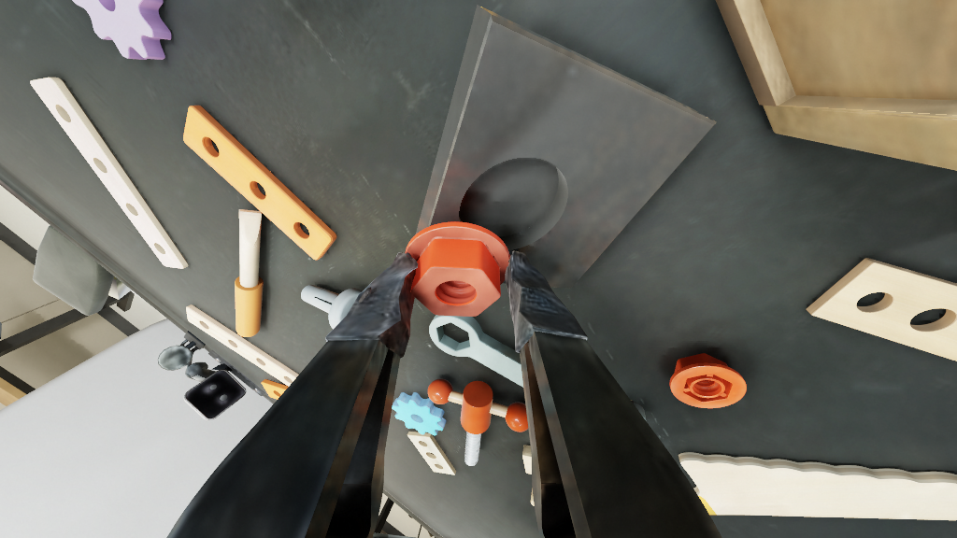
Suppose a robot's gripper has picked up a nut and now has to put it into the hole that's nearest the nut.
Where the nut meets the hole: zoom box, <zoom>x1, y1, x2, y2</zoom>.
<zoom>290, 50, 650, 410</zoom>
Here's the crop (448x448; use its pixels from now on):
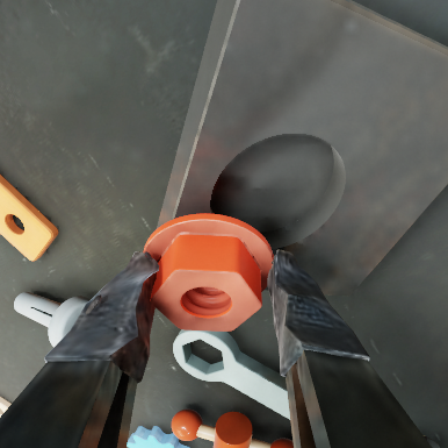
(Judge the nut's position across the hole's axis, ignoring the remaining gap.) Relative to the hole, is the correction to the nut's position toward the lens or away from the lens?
Toward the lens
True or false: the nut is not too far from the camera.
False
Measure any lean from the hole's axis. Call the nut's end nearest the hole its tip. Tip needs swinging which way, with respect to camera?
Toward the camera.
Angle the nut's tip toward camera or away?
toward
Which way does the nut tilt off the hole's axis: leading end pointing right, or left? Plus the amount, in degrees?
Right, 11.7°
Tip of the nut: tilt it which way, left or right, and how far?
11.7° to the left
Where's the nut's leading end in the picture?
(209, 262)
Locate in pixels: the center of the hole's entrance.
(278, 199)
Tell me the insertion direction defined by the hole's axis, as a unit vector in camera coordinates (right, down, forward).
[-0.21, -0.73, 0.65]
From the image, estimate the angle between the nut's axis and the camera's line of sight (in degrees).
47.1°
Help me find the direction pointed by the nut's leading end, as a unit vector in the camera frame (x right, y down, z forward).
[0.00, -0.75, 0.66]
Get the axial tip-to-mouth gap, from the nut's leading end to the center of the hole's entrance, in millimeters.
9.7 mm
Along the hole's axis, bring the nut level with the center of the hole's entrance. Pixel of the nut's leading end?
(203, 238)
